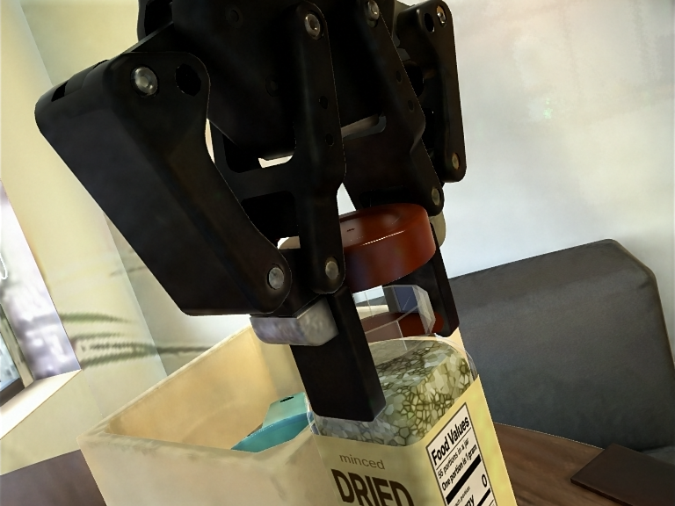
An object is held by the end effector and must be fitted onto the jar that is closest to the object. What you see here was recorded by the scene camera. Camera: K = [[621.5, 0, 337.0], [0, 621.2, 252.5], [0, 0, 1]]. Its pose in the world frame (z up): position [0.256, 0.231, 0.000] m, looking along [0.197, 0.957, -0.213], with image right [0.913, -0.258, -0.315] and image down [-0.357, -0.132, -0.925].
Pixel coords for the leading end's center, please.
(361, 266)

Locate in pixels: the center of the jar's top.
(364, 310)

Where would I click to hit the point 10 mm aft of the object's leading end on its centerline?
(351, 234)

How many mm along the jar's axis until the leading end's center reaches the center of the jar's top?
14 mm

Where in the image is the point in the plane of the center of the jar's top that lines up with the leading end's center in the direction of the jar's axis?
(375, 310)

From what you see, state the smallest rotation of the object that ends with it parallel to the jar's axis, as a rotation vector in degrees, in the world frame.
[-3, -1, 0]

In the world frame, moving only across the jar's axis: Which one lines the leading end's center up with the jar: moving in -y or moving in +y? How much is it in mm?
+y, 4 mm

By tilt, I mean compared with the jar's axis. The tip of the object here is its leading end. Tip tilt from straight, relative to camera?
3° away from the camera.

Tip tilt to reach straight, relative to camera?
3° toward the camera.

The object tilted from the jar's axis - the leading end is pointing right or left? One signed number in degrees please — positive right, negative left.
-2

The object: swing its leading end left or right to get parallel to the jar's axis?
Right

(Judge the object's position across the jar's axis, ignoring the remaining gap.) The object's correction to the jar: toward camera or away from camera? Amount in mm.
Away from camera, 3 mm.

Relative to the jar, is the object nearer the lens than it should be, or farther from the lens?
Nearer

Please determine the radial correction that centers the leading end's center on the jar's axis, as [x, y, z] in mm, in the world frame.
[-2.5, 3.7, 0.0]

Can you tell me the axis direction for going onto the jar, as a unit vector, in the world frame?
[0.00, 0.00, -1.00]

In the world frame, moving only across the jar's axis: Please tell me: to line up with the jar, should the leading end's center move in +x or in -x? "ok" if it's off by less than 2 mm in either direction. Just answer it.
-x
